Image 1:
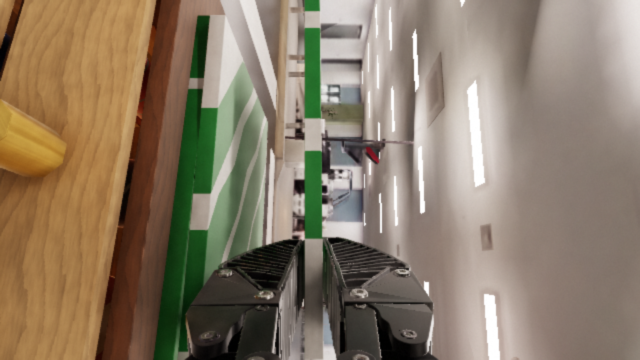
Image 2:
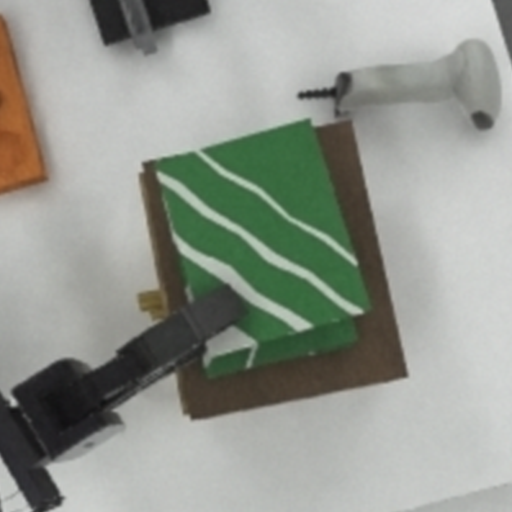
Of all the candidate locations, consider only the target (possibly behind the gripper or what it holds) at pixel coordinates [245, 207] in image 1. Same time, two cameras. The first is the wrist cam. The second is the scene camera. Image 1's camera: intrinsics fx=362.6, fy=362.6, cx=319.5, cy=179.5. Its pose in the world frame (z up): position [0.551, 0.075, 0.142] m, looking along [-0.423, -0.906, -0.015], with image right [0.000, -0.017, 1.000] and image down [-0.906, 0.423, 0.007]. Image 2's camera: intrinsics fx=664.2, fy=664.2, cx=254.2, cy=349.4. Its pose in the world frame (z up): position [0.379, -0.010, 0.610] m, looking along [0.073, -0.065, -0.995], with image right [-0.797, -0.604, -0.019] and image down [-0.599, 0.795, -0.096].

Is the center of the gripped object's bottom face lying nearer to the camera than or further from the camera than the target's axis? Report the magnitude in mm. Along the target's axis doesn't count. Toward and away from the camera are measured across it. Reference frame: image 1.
7.9 mm further
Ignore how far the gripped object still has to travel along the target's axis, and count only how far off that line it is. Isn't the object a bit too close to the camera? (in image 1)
No
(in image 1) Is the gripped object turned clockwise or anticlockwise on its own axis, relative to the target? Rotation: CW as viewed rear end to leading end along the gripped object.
anticlockwise
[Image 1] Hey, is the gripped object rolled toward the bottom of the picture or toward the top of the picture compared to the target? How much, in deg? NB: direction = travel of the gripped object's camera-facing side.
2 degrees down
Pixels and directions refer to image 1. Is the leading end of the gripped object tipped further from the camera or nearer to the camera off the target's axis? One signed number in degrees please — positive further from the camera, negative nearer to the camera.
-1
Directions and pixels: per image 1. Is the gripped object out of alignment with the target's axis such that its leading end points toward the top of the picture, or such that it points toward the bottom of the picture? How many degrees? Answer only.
1 degree down
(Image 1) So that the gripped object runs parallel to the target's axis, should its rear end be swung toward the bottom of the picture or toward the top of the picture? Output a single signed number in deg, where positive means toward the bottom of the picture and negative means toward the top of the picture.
1
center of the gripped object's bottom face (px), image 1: (308, 187)
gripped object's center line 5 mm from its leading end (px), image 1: (317, 187)
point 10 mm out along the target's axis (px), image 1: (263, 207)
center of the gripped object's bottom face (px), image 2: (261, 237)
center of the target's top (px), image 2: (258, 266)
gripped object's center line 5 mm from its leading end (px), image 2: (261, 235)
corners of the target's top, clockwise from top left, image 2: (161, 194), (309, 157), (358, 339), (207, 378)
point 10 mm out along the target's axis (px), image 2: (258, 263)
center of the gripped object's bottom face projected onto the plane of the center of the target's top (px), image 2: (261, 248)
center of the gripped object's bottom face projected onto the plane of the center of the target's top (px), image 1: (248, 186)
